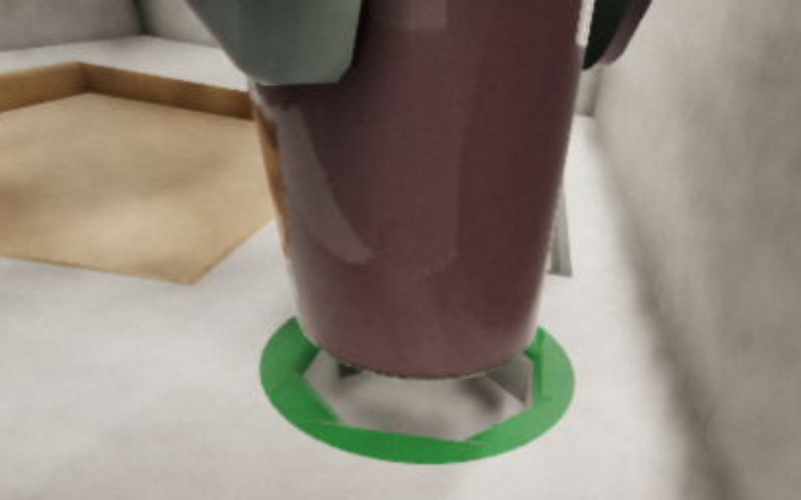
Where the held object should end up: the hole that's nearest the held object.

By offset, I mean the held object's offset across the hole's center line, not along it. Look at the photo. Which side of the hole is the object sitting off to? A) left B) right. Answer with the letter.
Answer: A
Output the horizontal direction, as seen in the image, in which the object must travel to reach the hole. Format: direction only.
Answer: right
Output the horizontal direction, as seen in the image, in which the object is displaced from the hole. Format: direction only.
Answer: left
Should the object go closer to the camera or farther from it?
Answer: Farther
